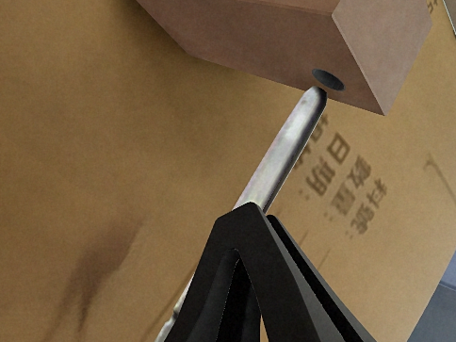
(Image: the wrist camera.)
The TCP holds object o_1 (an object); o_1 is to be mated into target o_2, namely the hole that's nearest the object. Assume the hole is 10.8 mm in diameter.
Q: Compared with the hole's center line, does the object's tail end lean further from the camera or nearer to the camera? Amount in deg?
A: Nearer, 1°
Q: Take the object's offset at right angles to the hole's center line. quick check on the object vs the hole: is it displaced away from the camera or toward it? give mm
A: away from the camera, 7.4 mm
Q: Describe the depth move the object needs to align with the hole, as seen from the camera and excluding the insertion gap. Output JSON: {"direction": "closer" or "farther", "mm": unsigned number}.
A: {"direction": "closer", "mm": 7.4}
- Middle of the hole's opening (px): [328, 80]
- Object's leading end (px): [320, 90]
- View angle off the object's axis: 69°
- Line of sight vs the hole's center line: 69°
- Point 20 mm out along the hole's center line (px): [296, 134]
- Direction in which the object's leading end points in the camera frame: [0.49, -0.82, 0.30]
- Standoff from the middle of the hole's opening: 1.5 mm
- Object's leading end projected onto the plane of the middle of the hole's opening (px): [322, 86]
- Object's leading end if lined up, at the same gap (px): [326, 84]
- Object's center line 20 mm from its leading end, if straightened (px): [289, 141]
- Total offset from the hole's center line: 7.5 mm
